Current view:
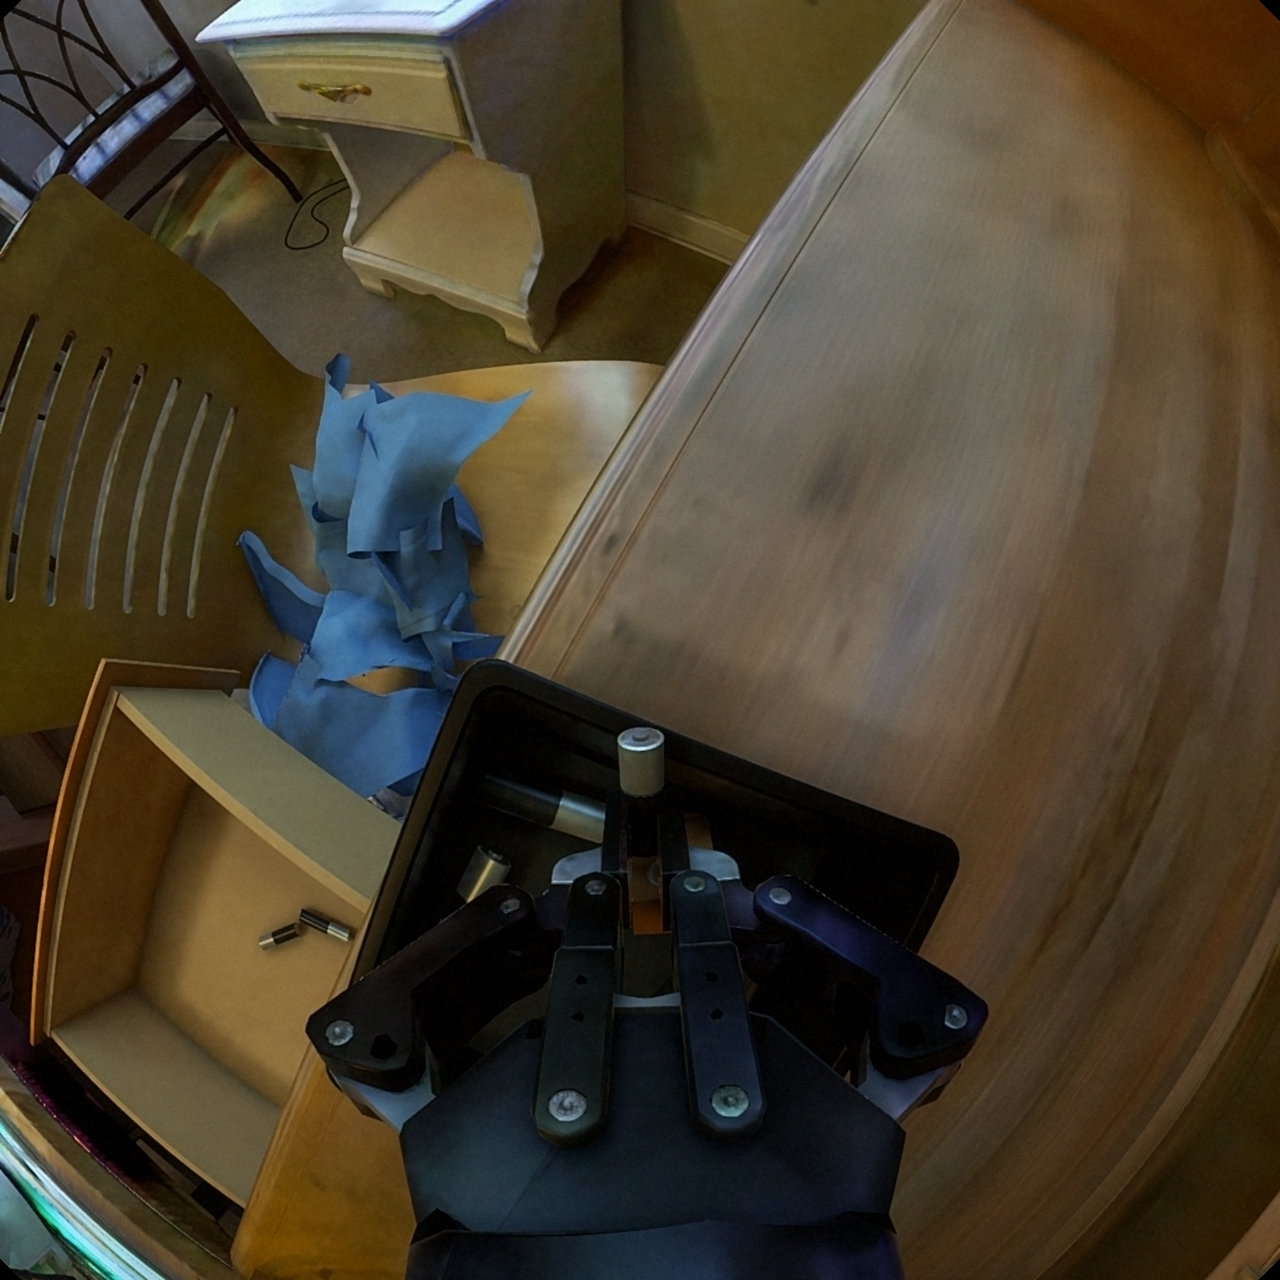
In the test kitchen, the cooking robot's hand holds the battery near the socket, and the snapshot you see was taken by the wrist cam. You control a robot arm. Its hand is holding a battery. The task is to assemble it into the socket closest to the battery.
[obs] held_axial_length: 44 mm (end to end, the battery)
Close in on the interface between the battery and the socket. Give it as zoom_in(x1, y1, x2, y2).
zoom_in(530, 760, 730, 960)
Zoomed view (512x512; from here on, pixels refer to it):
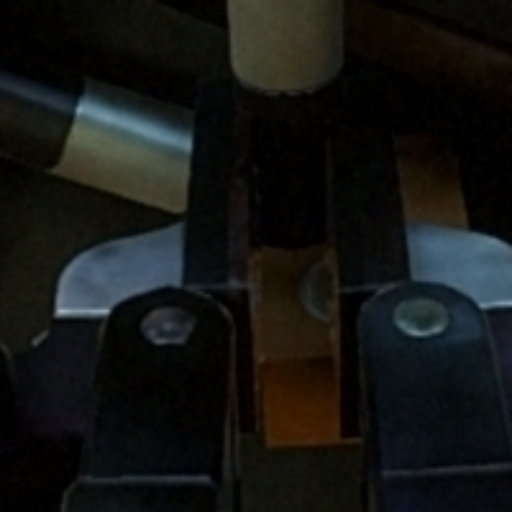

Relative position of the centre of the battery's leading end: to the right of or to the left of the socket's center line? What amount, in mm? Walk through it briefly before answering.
Leading end at (294, 223), socket at (365, 288)
Gap along the axis ≈ 9.9 mm
Pushed straight in, it lands at (296, 275)
Its miss has a component of 69.6 px to the left
Scale that way ≈ 8.26 px/mm
Offset = 69.6 / 8.26 = 8.4 mm
So: 8.4 mm left

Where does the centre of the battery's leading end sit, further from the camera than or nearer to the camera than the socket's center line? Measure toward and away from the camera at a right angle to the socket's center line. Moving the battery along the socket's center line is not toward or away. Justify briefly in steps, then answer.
Leading end at (294, 223), socket at (365, 288)
Gap along the axis ≈ 9.9 mm
Pushed straight in, it lands at (296, 275)
Its miss has a component of 14.2 px further from the camera
Scale that way ≈ 6.3 px/mm
Offset = 14.2 / 6.3 = 2.3 mm
So: further
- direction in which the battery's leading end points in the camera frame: [0.03, 0.87, 0.49]
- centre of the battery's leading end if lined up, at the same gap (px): (366, 236)
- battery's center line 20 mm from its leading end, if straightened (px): (289, 105)
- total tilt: 1°
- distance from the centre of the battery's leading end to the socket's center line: 8.7 mm
